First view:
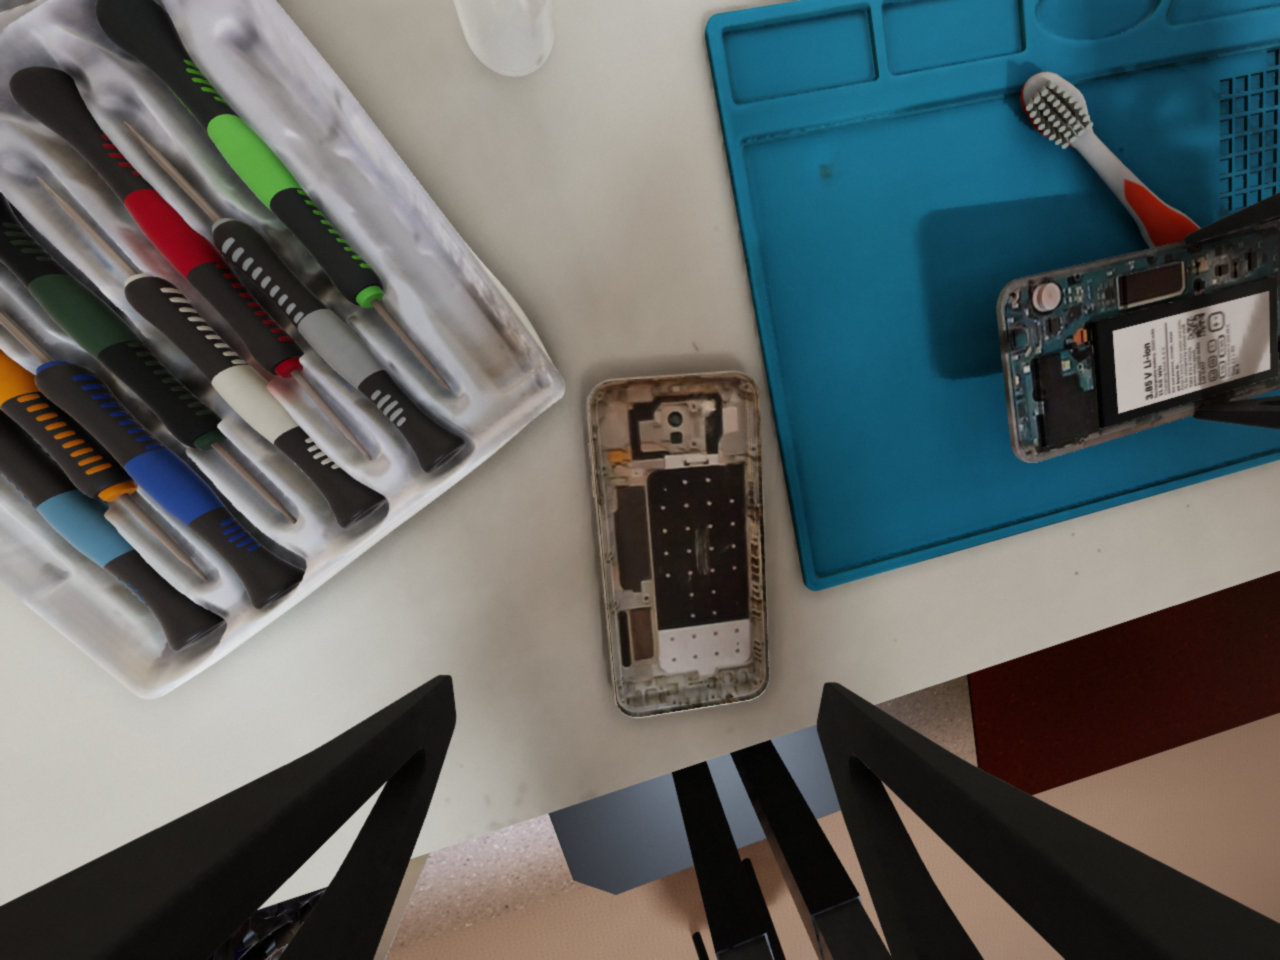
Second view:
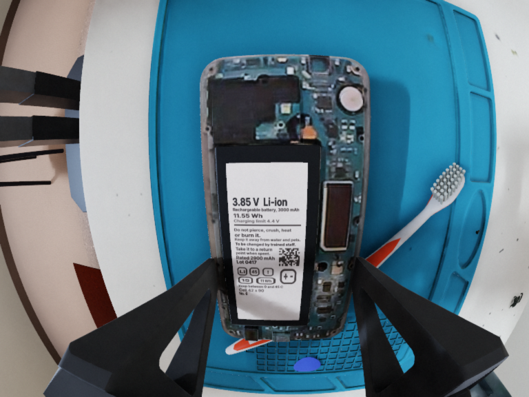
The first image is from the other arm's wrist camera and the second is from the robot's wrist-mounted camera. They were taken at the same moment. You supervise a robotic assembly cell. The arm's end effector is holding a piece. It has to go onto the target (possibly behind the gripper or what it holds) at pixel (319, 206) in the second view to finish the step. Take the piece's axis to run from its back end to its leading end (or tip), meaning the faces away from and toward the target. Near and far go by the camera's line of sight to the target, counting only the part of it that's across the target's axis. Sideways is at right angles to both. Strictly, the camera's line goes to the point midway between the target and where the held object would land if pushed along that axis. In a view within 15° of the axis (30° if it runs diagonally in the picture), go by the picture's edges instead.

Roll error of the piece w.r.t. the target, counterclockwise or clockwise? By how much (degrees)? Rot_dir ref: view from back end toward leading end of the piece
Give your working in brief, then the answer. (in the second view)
Across its leading end, its midline runs from (208, 225) to (362, 225)
Matched to the target, that would run from (208, 224) to (362, 225)
So it's rolled about 1° counterclockwise
Answer: 1° counterclockwise
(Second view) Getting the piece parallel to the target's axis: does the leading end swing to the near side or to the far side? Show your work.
Leading end at (286, 226)
10 mm back along its center line: (287, 235)
If it were straight, that would be at (286, 234)
The difference has a component of 1.4 px to the far side
At about 2.38 px/mm, that's 1.4 / 2.38 = 0.6 mm
Its back end leans asin(0.6 / 10) = 3° that way, so its leading end points to the near side
Answer: far side
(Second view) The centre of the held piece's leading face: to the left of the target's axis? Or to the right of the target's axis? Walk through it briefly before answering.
Leading end at (286, 226), target at (319, 206)
Gap along the axis ≈ 24.6 mm
Pushed straight on, it lands at (285, 211)
Its miss has a component of 33.7 px left
Scale that way ≈ 1.87 px/mm
Offset = 33.7 / 1.87 = 18.0 mm
Answer: left
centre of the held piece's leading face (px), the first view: (1152, 339)
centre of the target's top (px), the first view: (1074, 310)
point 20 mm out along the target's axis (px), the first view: (1130, 297)
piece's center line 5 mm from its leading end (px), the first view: (1170, 336)
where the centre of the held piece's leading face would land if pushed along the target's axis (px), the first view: (1082, 349)
